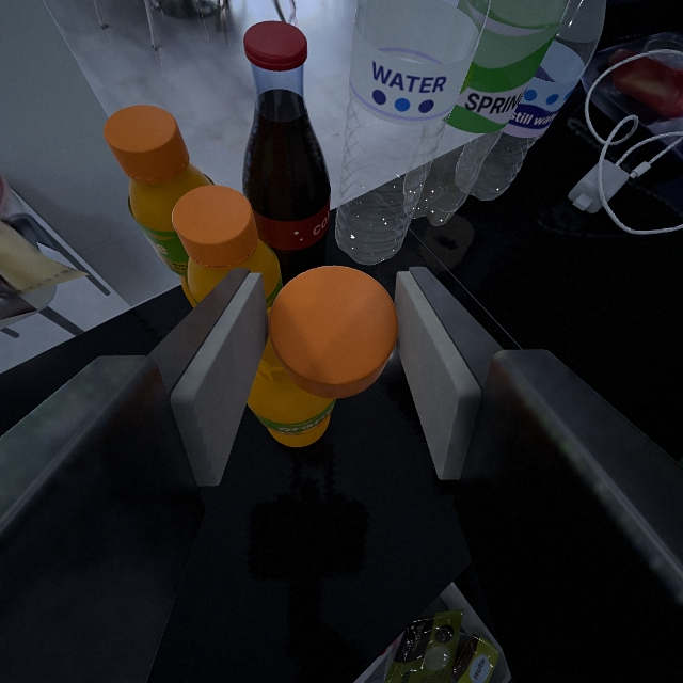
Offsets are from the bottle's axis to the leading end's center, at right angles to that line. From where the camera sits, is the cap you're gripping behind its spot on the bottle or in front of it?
In front
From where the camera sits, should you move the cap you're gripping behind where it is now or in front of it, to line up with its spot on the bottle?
Behind
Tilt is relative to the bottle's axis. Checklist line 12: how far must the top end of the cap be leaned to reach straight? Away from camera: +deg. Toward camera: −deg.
4°
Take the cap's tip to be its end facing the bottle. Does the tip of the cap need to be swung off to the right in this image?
No.
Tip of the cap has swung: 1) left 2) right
2
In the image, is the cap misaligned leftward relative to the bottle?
No
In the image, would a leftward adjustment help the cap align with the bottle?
Yes
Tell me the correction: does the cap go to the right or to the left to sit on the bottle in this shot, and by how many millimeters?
To the left, 15.8 millimeters
